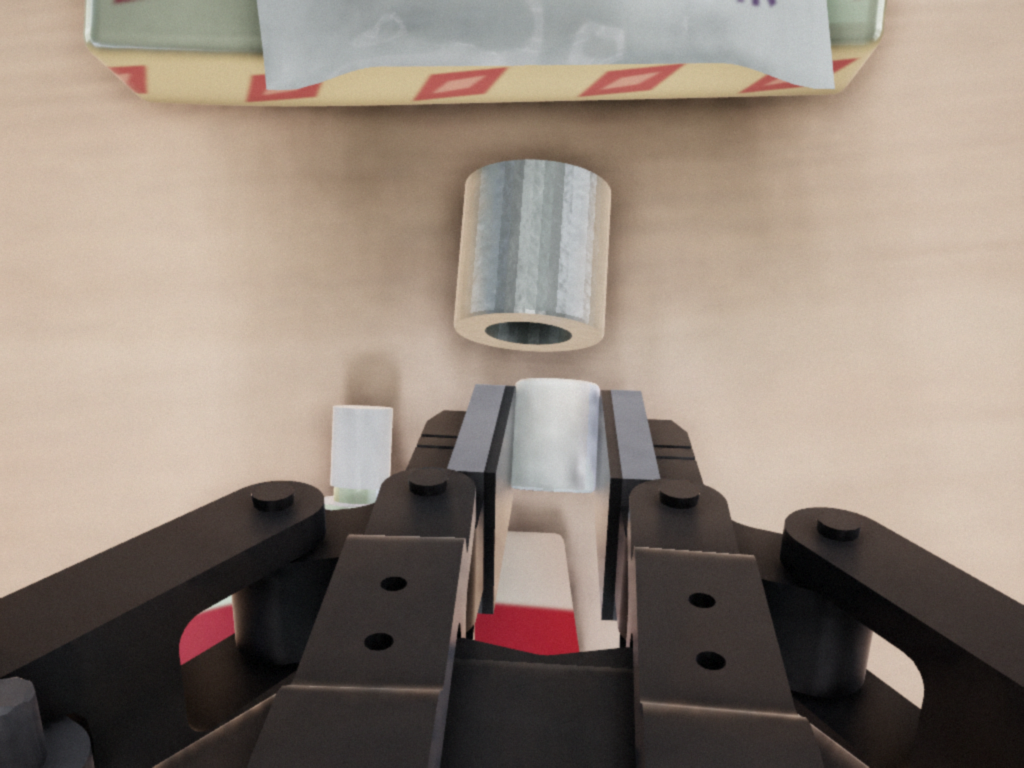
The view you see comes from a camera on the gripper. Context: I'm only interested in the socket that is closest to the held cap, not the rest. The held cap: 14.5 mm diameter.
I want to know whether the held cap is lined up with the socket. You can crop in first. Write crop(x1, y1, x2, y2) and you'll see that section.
crop(470, 300, 710, 540)
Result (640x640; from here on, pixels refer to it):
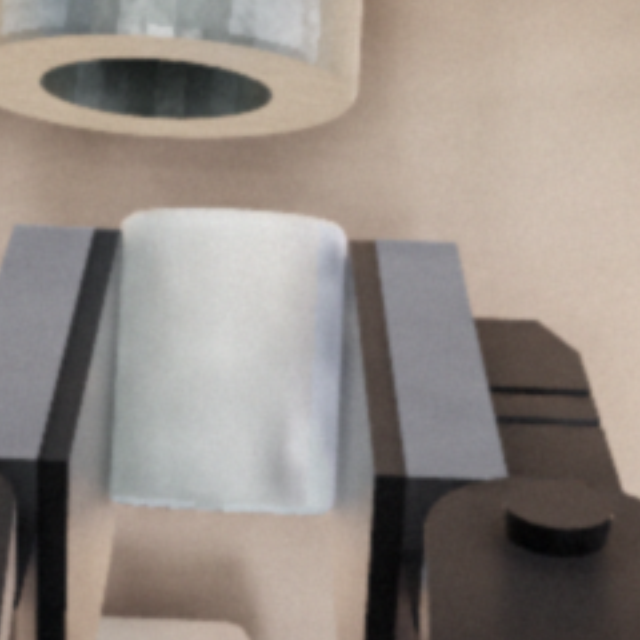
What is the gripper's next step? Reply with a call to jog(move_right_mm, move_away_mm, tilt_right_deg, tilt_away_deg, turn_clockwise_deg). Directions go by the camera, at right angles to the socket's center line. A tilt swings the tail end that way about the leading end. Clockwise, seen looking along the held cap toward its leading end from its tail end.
jog(-5.6, 3.0, -1, -6, 0)
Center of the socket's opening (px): x=156, y=89
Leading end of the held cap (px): x=234, y=219
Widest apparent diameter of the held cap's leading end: 226 px
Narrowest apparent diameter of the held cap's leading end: 22 px
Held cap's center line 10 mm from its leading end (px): x=226, y=374
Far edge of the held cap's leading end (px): x=231, y=229
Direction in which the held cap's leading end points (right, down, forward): [0.05, -0.99, 0.09]
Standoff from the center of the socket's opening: 9 mm
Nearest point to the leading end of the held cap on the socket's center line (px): x=147, y=222
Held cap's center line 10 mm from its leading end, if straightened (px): x=224, y=372
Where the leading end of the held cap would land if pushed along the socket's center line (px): x=242, y=83
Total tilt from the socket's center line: 6°
